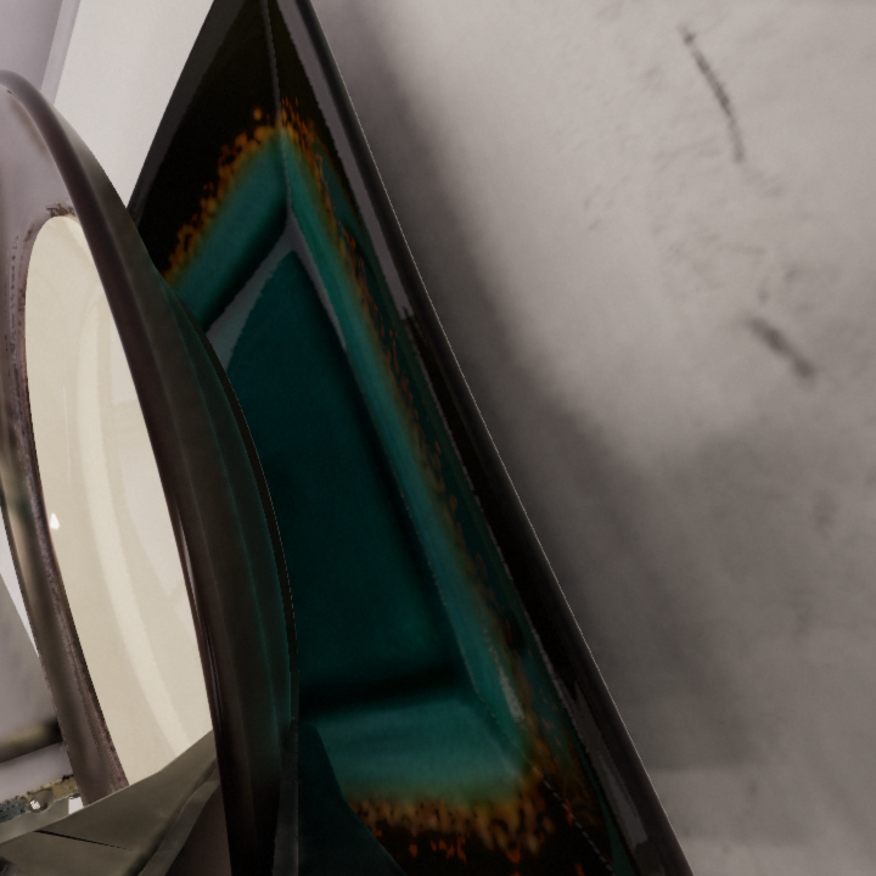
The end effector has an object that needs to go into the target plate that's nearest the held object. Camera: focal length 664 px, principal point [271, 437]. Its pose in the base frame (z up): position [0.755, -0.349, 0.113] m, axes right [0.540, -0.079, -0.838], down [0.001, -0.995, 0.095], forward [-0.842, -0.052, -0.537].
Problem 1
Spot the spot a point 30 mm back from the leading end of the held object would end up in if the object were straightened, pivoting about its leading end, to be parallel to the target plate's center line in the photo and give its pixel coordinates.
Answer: [57, 554]
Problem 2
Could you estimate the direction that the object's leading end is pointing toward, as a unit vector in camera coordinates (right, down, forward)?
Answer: [0.87, -0.18, 0.45]
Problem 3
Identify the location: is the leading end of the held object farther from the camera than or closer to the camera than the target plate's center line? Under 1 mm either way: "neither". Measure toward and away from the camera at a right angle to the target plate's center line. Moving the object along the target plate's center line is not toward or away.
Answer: Farther
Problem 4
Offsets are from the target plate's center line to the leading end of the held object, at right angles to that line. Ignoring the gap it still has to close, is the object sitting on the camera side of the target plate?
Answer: No
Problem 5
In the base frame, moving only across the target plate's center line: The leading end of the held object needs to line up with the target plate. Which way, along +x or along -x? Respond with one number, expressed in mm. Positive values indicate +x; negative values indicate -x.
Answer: 2.4
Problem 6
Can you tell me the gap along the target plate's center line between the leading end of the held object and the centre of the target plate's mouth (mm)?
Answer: 14.5 mm
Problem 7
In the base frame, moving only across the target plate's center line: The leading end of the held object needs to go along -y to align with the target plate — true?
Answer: Yes
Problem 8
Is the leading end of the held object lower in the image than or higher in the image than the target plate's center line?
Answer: Higher
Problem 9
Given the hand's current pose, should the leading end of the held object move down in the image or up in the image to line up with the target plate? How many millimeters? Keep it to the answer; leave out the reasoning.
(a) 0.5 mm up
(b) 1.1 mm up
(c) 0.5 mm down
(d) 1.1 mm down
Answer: d
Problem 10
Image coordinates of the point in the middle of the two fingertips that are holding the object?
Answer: [273, 701]
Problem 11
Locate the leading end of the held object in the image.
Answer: [165, 534]
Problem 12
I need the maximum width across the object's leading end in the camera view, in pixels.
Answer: 554 px
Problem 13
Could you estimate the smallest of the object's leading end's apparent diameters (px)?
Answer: 169 px
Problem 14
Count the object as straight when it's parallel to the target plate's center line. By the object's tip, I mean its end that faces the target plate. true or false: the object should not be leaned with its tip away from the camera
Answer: false
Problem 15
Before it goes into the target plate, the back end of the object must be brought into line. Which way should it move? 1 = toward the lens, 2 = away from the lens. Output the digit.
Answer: 1
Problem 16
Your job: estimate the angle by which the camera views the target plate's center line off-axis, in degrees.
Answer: 63 deg
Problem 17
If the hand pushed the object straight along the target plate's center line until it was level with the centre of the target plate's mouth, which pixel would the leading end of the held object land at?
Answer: [210, 525]
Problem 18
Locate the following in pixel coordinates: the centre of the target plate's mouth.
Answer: [214, 529]
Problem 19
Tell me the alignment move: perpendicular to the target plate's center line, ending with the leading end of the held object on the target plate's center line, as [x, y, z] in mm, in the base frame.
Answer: [2.4, -0.7, 0.0]
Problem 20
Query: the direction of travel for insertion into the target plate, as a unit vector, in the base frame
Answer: [0.00, 0.00, -1.00]
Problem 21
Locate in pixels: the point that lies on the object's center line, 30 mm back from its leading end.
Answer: [56, 563]
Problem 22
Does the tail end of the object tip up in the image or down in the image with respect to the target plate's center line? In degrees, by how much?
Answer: Down, 4 deg
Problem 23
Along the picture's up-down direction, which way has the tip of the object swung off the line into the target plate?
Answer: Upward
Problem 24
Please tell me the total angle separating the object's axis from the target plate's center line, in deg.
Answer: 7 deg
